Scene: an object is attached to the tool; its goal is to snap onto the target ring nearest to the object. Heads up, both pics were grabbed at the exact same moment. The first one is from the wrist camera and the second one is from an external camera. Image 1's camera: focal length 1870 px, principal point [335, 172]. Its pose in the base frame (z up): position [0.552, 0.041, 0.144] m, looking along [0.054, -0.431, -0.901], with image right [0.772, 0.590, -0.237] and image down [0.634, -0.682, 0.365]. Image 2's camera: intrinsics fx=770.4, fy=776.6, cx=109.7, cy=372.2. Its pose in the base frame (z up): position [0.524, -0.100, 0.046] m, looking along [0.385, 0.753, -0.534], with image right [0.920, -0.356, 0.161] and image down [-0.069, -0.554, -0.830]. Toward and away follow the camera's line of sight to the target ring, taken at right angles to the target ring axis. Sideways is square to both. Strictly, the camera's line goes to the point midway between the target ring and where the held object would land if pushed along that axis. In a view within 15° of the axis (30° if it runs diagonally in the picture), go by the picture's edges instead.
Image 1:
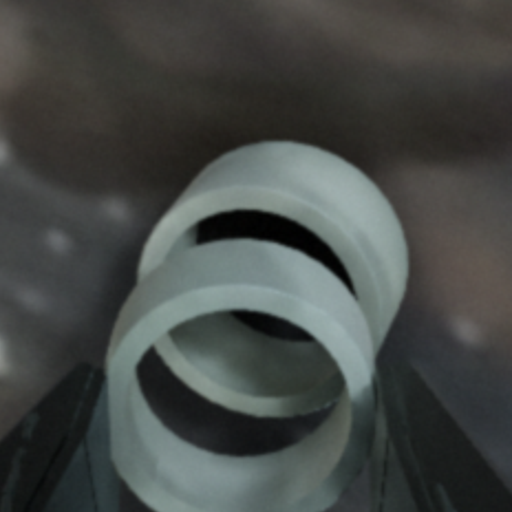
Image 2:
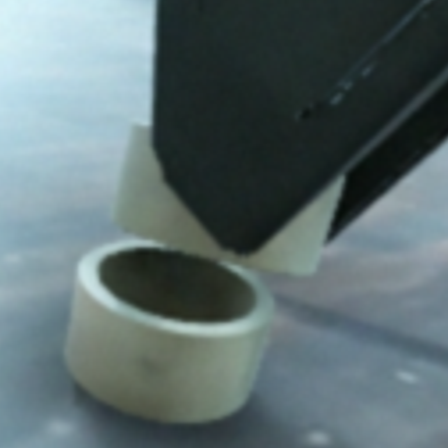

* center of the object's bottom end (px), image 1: [241, 360]
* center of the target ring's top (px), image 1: [257, 305]
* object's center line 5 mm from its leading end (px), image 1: [239, 387]
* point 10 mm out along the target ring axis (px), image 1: [221, 360]
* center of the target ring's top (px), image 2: [177, 282]
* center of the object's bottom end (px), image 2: [210, 245]
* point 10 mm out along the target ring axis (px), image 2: [198, 191]
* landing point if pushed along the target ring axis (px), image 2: [198, 290]
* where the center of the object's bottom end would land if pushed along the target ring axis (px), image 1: [259, 332]
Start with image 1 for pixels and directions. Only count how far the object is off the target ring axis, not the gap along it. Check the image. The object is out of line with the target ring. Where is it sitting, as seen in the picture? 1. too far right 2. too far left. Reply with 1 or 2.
1
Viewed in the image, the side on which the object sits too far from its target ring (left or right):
Right
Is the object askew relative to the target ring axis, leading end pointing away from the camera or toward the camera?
away
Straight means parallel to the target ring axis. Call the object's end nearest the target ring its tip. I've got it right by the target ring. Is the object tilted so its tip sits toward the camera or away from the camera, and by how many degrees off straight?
Tip away from the camera, 10°
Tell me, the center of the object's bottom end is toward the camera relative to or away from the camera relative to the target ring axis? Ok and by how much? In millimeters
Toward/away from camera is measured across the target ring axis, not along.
2.1 mm away
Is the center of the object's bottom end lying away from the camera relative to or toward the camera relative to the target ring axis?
away
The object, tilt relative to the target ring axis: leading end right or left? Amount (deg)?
11° left
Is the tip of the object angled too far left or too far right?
Too far left
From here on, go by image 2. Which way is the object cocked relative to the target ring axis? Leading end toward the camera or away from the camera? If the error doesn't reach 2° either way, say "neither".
toward
